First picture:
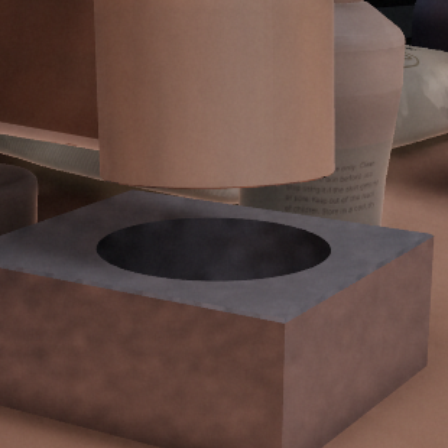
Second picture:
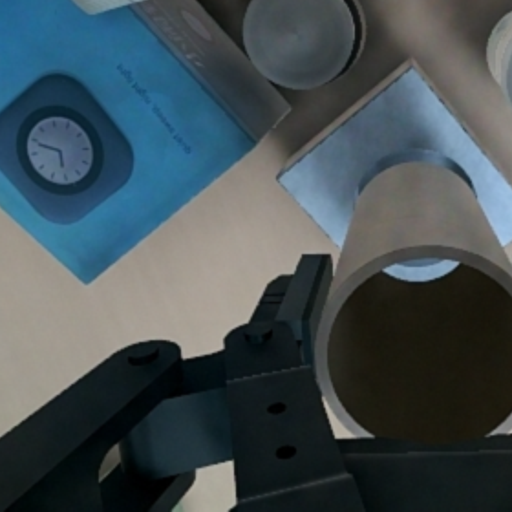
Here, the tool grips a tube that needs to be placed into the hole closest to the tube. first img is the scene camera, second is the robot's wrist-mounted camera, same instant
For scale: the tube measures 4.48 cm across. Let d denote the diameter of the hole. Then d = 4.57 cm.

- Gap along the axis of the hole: 14.9 mm
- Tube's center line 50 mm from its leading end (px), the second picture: [421, 274]
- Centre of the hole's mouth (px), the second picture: [415, 209]

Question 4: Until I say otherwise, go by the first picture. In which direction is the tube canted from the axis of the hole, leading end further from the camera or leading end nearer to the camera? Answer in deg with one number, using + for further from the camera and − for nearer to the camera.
-5

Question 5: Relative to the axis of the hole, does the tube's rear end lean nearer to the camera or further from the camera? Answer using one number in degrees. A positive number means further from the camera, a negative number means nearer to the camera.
5
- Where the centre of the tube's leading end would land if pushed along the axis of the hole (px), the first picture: [216, 247]
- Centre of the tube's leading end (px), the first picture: [216, 173]

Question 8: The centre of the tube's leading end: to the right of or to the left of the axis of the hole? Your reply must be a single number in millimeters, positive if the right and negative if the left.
0.6
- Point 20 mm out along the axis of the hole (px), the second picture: [416, 229]
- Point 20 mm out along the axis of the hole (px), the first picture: [214, 146]
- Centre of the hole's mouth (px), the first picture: [213, 246]
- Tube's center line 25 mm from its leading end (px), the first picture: [214, 41]
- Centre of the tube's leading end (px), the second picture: [417, 225]

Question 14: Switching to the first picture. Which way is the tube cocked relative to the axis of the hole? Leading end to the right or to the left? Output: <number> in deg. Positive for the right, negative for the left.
2
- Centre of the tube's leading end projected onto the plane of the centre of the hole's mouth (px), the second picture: [416, 211]

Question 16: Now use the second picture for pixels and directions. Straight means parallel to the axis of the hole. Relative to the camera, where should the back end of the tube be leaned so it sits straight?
Away from the camera

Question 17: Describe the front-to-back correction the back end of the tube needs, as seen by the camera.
Leaning away from the camera
